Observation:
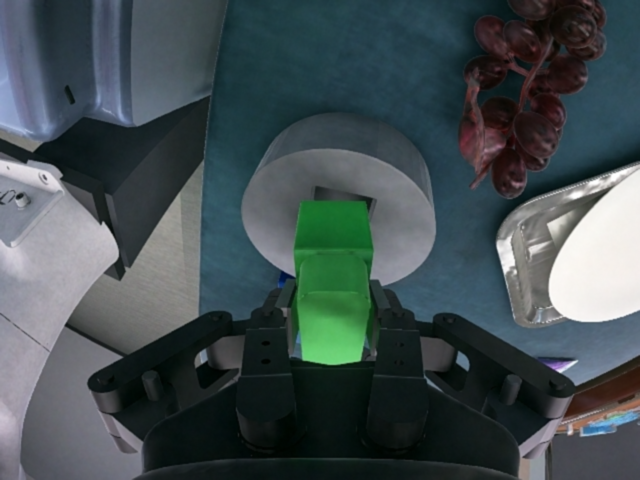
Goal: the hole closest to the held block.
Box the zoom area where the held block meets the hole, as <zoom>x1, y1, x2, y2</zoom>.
<zoom>220, 100, 520, 400</zoom>
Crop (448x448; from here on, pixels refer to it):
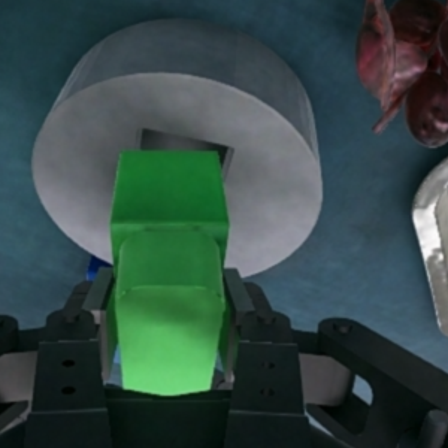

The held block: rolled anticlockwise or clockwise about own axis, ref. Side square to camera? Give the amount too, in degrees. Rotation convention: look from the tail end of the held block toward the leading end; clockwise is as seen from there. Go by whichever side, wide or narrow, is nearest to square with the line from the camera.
1.1° clockwise

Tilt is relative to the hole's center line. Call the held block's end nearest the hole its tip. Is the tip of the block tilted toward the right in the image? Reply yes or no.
no

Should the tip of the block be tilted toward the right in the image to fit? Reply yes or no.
yes

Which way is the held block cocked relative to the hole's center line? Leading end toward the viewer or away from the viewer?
Away

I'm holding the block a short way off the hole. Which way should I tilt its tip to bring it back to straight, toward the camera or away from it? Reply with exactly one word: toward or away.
toward

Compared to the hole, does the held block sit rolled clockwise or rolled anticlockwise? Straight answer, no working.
Anticlockwise

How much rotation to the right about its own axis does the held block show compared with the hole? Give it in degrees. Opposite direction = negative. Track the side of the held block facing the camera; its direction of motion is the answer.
-7.8

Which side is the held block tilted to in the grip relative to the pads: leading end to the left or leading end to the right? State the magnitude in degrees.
0.4° left

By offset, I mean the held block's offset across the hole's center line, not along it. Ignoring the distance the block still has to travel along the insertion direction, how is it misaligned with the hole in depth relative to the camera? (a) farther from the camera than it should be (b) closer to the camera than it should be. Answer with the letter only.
b
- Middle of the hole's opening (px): [172, 201]
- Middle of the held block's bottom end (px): [167, 223]
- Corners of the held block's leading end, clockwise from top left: [119, 148], [219, 149], [205, 282], [127, 281]
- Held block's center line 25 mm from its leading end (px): [168, 274]
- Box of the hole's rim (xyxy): [123, 126, 236, 258]
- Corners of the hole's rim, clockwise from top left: [136, 126], [236, 147], [199, 258], [123, 242]
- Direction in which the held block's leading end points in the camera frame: [0.03, -0.64, 0.77]
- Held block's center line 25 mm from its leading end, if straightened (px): [156, 280]
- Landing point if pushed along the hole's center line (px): [172, 198]
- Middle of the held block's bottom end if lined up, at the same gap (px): [167, 226]
